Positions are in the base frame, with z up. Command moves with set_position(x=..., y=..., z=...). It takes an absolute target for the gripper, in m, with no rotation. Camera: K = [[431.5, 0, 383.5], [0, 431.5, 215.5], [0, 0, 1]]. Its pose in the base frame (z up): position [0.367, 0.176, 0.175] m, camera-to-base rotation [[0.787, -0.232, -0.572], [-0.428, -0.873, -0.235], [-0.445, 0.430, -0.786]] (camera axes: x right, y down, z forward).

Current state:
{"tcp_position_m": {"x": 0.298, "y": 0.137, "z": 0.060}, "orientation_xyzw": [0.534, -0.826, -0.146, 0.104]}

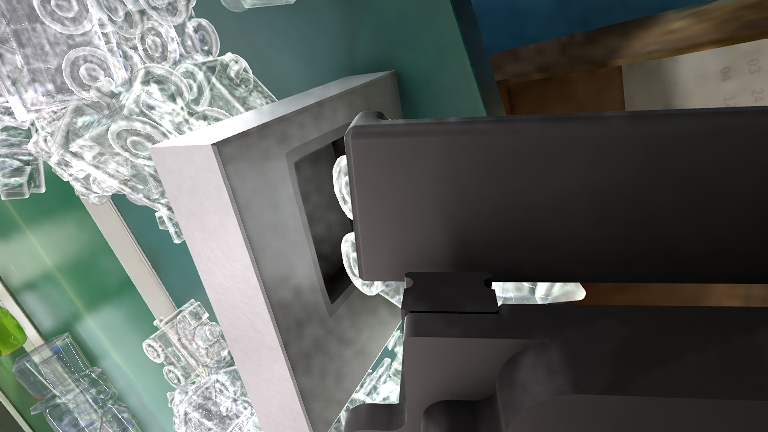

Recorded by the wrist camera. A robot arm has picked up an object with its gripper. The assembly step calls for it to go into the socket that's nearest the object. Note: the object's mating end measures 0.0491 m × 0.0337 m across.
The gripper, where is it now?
{"x": 0.298, "y": 0.137, "z": 0.060}

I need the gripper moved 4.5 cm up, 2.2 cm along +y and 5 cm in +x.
set_position(x=0.348, y=0.159, z=0.105)

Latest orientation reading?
[0.534, -0.826, -0.146, 0.104]
